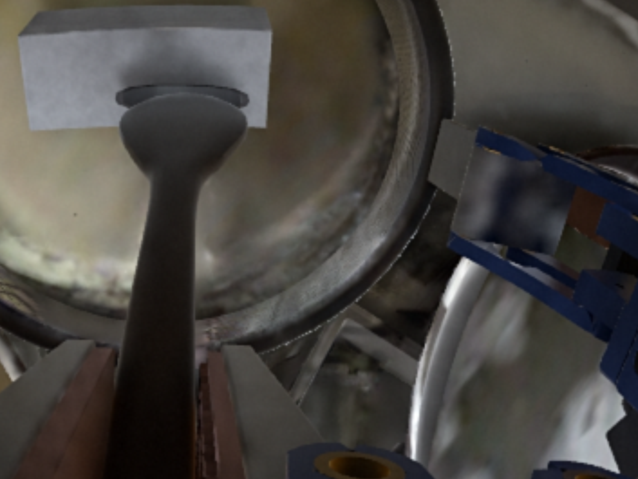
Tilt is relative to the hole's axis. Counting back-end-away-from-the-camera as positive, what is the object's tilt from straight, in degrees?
-4.7 degrees
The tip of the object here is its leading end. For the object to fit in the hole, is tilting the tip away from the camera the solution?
No
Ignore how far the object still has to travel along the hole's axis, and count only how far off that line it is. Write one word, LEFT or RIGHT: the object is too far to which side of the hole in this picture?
RIGHT
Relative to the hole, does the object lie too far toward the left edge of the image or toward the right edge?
It lies too far toward the right edge.
